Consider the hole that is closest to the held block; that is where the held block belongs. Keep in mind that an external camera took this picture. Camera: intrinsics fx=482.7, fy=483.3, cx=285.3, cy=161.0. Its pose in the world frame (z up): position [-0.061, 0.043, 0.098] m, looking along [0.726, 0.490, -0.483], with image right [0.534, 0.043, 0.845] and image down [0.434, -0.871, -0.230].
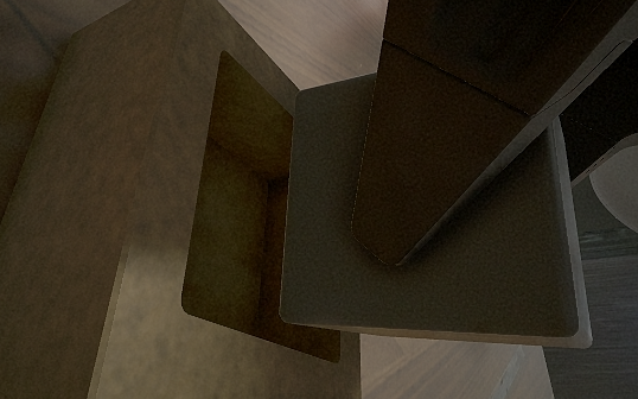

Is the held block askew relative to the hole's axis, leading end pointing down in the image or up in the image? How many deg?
up, 6°
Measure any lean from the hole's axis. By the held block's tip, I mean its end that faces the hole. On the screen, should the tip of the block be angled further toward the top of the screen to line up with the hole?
No
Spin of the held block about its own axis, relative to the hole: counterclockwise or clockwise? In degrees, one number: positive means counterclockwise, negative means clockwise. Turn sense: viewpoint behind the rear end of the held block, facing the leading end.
8
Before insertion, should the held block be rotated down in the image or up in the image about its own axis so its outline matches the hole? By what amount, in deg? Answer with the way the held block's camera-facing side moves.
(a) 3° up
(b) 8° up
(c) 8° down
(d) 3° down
b
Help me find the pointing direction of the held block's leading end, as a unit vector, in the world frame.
[-0.01, 0.11, -0.99]
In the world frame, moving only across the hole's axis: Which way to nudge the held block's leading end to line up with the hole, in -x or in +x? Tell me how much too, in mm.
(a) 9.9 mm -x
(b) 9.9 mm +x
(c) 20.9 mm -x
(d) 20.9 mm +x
c
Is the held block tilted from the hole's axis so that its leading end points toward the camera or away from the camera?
away
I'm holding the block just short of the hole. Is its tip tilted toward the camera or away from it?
Away from the camera.
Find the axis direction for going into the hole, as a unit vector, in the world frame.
[0.00, 0.00, -1.00]
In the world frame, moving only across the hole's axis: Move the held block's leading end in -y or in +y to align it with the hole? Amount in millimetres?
-y, 4.7 mm
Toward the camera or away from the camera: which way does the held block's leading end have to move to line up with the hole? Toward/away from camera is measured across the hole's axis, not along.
toward
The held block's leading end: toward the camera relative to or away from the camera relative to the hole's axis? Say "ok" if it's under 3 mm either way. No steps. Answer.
away
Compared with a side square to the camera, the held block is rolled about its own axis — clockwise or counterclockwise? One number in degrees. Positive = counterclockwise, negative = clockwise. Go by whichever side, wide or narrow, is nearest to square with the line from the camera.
-15
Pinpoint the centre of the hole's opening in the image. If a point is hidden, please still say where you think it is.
(284, 214)
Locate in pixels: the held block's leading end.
(338, 223)
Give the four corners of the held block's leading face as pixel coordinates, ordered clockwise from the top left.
(292, 89), (378, 162), (377, 335), (275, 321)
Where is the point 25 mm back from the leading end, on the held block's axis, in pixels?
(432, 216)
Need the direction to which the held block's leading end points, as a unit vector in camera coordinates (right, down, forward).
[-0.84, 0.13, 0.52]
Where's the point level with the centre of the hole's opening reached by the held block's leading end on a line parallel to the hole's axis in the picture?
(326, 225)
